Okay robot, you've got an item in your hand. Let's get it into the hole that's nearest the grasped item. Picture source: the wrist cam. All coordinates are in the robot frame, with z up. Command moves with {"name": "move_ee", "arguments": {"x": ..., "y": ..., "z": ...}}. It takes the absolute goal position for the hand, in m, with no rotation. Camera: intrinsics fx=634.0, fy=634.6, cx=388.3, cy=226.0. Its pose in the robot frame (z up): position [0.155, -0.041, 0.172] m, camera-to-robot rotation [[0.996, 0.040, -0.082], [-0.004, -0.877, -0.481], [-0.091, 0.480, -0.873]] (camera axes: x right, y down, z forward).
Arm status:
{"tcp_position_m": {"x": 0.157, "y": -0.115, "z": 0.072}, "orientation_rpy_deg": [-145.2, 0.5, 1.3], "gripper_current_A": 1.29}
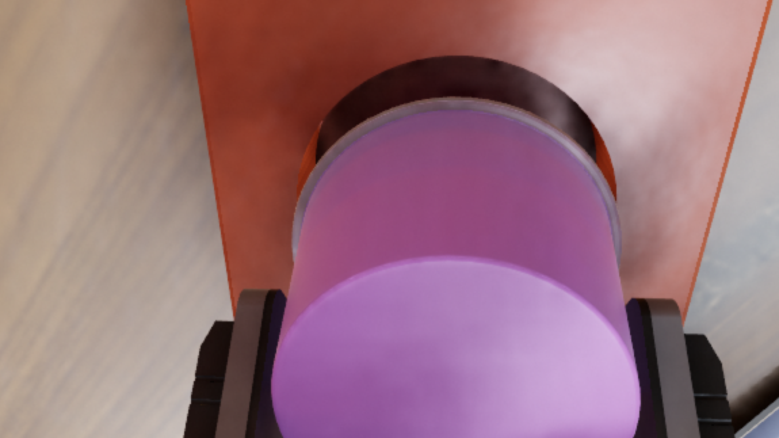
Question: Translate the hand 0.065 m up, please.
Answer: {"name": "move_ee", "arguments": {"x": 0.157, "y": -0.115, "z": 0.137}}
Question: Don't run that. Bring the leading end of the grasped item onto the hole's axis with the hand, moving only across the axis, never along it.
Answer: {"name": "move_ee", "arguments": {"x": 0.157, "y": -0.111, "z": 0.072}}
